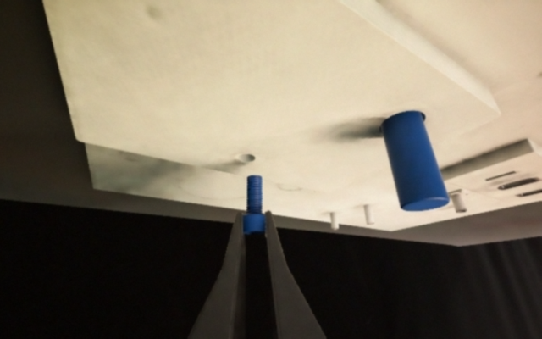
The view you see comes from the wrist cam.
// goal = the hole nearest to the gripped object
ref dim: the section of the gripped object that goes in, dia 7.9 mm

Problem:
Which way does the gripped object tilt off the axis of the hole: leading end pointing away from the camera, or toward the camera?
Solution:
Toward
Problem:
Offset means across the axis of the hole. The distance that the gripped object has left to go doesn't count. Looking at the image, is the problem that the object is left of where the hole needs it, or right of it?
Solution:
It's right of it.
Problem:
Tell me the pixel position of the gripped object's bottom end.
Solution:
(254, 177)
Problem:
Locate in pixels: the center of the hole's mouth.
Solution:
(246, 158)
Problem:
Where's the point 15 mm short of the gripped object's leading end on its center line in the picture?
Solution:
(254, 206)
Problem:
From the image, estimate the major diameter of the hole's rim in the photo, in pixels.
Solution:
17
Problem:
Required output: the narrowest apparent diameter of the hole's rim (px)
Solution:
8
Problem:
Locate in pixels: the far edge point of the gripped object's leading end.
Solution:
(254, 180)
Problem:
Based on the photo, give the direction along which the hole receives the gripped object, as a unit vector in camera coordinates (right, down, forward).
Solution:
[-0.01, -0.90, 0.43]
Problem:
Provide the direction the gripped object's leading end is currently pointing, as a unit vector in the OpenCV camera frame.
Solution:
[-0.02, -0.93, 0.36]
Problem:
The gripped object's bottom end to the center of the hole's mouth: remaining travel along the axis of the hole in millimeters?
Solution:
10 mm
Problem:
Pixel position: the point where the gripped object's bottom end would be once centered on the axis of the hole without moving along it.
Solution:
(246, 175)
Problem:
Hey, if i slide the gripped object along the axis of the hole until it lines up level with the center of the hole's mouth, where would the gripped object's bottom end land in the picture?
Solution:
(255, 160)
